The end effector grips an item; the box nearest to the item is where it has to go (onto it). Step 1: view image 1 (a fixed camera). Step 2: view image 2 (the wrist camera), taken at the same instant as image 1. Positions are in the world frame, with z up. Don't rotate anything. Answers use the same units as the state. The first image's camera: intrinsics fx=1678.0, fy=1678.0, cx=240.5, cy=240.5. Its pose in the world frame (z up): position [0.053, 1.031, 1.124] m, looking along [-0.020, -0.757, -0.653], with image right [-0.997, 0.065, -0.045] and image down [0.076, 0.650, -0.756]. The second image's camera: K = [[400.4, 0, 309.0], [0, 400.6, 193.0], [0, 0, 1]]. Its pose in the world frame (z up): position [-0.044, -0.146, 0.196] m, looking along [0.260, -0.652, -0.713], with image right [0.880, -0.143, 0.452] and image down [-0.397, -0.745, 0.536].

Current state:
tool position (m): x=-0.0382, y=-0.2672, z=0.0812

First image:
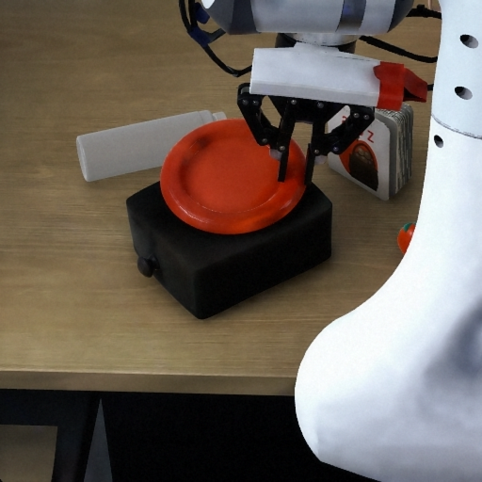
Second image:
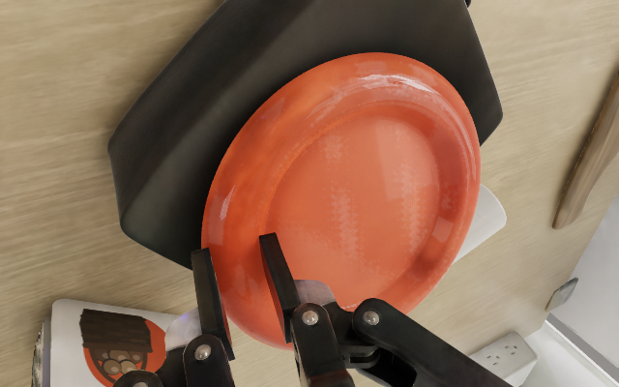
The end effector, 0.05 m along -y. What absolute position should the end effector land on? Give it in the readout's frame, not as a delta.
x=-0.0382, y=-0.3172, z=0.0812

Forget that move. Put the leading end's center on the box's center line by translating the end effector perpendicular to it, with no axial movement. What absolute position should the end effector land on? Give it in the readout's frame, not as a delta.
x=-0.0316, y=-0.2500, z=0.0812
